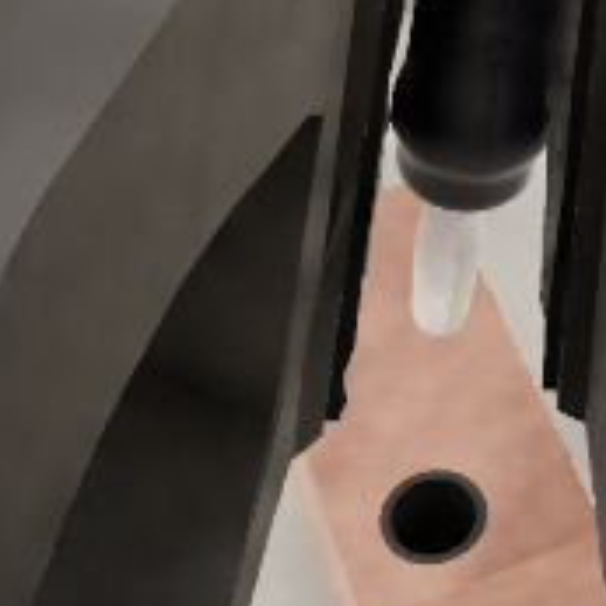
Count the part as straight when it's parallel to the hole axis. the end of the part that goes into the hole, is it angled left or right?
left

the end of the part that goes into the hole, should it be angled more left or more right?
right

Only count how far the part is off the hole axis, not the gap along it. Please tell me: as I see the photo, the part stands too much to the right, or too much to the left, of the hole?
Too much to the right
